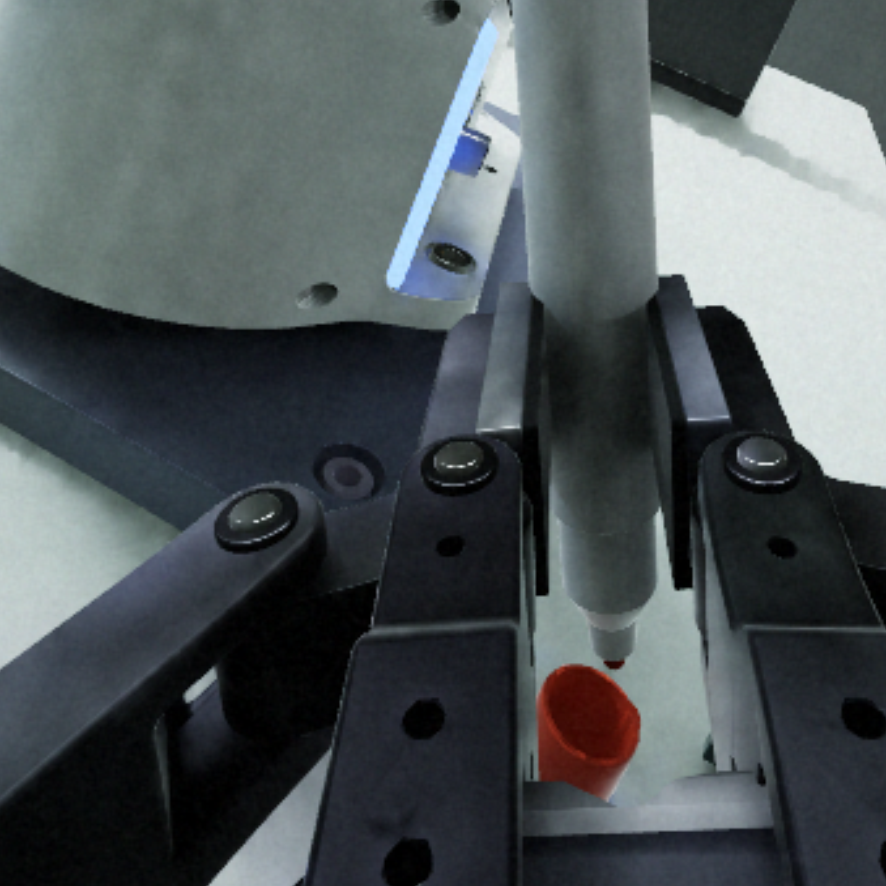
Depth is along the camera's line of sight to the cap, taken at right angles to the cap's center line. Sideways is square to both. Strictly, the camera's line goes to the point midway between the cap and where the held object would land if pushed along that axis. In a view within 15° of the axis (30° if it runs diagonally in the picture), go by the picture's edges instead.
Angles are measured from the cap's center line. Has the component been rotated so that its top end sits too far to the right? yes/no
no
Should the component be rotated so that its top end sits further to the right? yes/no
yes
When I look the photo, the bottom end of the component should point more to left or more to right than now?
left
